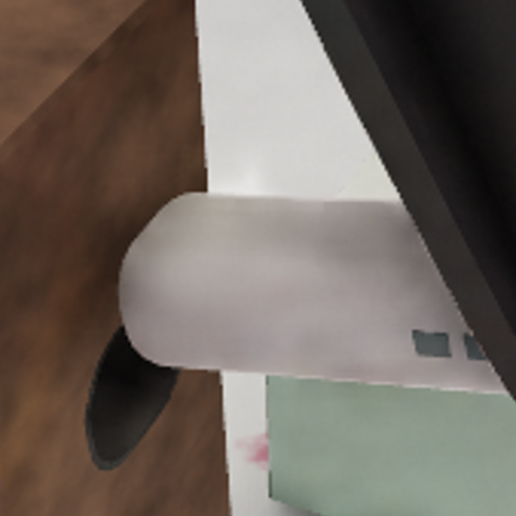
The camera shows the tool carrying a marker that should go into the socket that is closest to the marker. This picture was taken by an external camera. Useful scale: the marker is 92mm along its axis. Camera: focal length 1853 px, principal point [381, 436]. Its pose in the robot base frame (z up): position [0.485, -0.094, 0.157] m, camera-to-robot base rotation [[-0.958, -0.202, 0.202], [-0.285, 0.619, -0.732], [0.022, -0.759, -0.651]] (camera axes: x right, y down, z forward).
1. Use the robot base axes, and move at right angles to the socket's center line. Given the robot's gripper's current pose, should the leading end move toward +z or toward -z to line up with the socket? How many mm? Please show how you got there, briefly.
Move toward the bottom of the picture ≈ 7.3 mm, along [0.07, 0.66, -0.75]
Move away from the viewer ≈ 6.2 mm, along [-0.08, -0.75, -0.66]
z: 7.3 × -0.75 + 6.2 × -0.66 = -9.6 mm
So: 9.6 mm -z
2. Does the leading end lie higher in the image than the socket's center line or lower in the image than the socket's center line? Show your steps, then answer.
Leading end at [161, 277], socket at [138, 375]
Gap along the axis ≈ 2.5 mm
Pushed straight in, it lands at [131, 269]
Its miss has a component of 100.0 px toward the top of the picture
Scale that way ≈ 13.71 px/mm
Offset = 100.0 / 13.71 = 7.3 mm
So: Higher
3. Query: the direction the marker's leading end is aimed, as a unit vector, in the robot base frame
[0.96, -0.12, -0.24]
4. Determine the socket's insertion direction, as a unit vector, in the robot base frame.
[0.99, -0.10, 0.00]
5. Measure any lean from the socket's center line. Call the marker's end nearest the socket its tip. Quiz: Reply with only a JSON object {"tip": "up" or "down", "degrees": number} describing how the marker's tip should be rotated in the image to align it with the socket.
{"tip": "up", "degrees": 10}
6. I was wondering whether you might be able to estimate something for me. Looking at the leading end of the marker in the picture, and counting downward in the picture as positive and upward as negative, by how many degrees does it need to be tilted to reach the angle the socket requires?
-10°
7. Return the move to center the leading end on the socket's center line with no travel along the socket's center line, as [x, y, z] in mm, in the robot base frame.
[0.0, 0.2, -9.6]
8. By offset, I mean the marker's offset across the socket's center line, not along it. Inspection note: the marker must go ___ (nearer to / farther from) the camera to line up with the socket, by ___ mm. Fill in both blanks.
Farther from, 6.2 mm
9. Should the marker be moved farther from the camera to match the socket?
Yes
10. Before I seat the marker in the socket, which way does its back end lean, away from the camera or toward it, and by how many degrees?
Toward the camera, by 10 degrees.
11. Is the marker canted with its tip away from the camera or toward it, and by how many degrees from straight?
Tip away from the camera, 10°
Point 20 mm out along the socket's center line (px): [386, 446]
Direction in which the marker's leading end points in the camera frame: [-0.90, -0.09, 0.43]
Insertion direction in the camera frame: [-0.92, -0.26, 0.28]
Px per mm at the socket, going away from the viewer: 5.5
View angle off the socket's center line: 66 deg
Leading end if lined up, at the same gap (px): [167, 383]
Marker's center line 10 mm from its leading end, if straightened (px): [290, 312]
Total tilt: 14 deg
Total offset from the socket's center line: 9.6 mm
